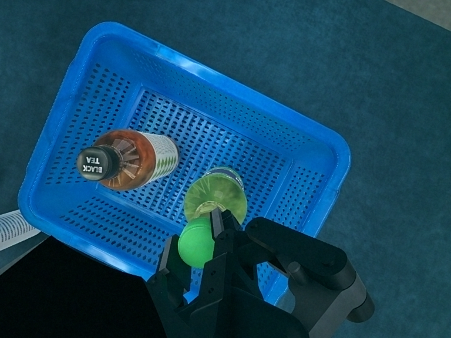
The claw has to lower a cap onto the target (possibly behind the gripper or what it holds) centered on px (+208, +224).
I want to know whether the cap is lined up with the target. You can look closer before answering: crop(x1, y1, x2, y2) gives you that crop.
crop(170, 190, 270, 290)
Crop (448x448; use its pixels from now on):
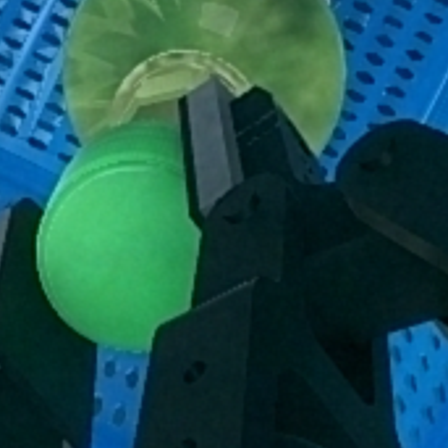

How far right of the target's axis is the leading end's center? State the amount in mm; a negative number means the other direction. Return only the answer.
-0.7

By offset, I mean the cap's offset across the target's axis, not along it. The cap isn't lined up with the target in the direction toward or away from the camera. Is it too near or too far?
Too far

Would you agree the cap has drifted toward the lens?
No
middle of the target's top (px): [174, 156]
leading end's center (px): [150, 213]
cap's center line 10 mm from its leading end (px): [142, 236]
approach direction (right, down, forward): [0.04, -0.09, 1.00]
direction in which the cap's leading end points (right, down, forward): [0.04, -0.07, 1.00]
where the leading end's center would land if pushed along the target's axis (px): [166, 168]
